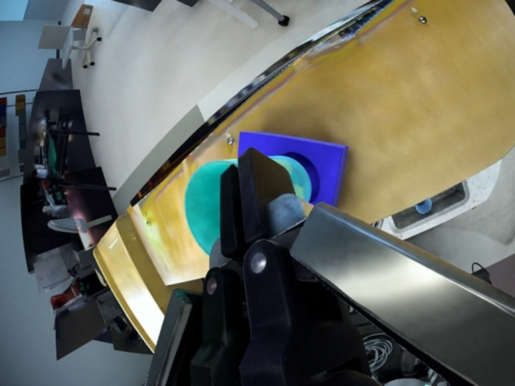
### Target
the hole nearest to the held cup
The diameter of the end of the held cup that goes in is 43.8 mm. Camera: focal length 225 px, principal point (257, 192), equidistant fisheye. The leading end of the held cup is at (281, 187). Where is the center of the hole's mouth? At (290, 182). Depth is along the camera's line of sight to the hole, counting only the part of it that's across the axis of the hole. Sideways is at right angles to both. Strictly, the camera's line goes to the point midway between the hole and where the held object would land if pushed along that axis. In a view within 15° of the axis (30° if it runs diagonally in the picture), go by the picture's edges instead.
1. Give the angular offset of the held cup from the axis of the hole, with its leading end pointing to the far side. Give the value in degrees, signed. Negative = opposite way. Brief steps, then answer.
If it were straight, the held cup would be seen about 27° from end-on
It's seen about 26° from end-on
Its back end leans 27 - 26 = 1° to the near side, so its leading end points to the far side
So: 1
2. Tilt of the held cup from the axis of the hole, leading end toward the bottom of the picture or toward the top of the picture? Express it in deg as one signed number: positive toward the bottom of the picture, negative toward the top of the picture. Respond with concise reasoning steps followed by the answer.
Leading end at (281, 187)
10 mm back along its center line: (275, 190)
If it were straight, that would be at (275, 190)
The difference has a component of 0.1 px toward the top of the picture
At about 1.6 px/mm, that's 0.1 / 1.6 = 0.1 mm
Its back end leans asin(0.1 / 10) = 1° that way, so its leading end points toward the bottom of the picture
So: 1
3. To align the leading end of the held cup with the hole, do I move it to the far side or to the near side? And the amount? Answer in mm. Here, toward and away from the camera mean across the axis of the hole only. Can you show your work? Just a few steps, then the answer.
Leading end at (281, 187), hole at (290, 182)
Gap along the axis ≈ 24.1 mm
Pushed straight in, it lands at (294, 180)
Its miss has a component of 4.4 px to the near side
Scale that way ≈ 1.2 px/mm
Offset = 4.4 / 1.2 = 3.7 mm
So: Far side, 3.7 mm
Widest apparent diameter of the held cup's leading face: 63 px
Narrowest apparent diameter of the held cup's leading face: 56 px
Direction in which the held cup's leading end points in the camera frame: [0.49, -0.23, 0.84]
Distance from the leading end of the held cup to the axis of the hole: 3.7 mm
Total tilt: 0 degrees
